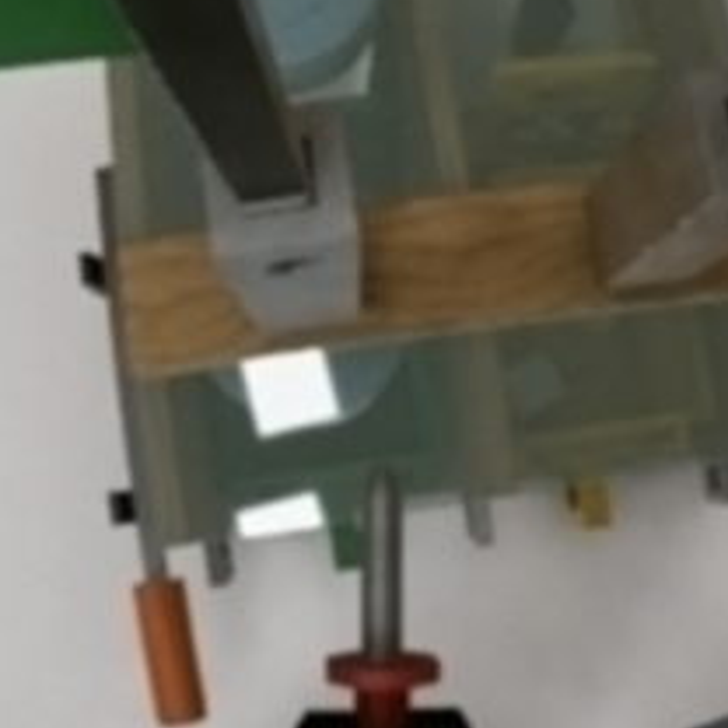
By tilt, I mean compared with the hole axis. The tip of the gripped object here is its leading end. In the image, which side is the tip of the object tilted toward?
Right
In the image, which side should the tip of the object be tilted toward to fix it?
Left
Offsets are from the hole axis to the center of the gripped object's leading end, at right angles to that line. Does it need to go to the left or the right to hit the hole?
left
